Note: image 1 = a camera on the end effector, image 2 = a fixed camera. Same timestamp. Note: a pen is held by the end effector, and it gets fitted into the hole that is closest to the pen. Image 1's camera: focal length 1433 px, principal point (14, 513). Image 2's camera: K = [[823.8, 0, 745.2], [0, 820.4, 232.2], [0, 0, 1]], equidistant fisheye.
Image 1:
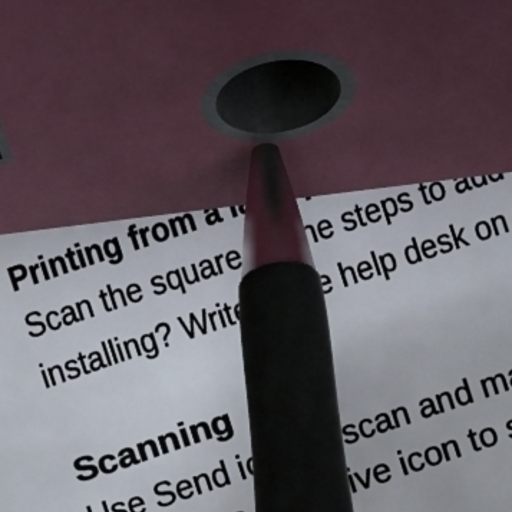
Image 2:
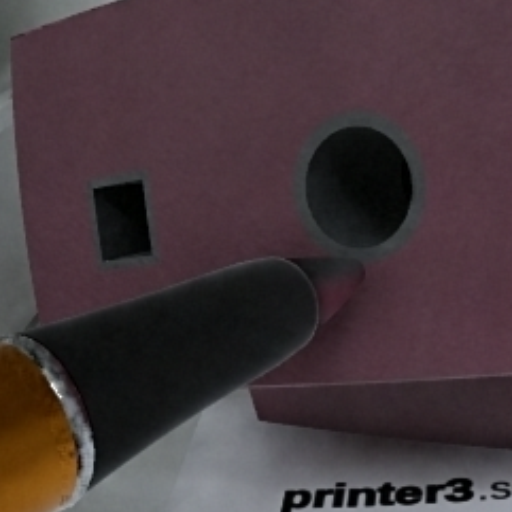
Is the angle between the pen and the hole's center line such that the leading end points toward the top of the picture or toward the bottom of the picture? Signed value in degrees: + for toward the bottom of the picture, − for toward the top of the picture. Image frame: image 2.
-1

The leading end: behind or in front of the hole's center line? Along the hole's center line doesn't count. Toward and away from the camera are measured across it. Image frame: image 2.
Behind

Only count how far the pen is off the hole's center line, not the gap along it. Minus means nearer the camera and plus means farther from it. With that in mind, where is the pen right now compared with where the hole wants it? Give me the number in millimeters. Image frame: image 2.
+3.1 mm

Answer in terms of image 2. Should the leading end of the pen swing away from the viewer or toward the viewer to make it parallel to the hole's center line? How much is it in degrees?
0 degrees
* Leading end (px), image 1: (265, 150)
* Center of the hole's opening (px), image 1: (277, 97)
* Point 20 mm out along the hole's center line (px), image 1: (293, 244)
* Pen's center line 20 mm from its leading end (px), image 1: (279, 292)
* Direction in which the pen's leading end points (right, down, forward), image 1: [-0.04, -0.95, 0.30]
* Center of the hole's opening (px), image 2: (357, 187)
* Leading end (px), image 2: (353, 272)
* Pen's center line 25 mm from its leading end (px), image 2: (245, 319)
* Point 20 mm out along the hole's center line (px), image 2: (272, 200)
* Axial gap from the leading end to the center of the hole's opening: 0.6 mm
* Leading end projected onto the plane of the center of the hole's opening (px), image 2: (355, 271)
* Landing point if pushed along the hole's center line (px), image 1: (264, 146)
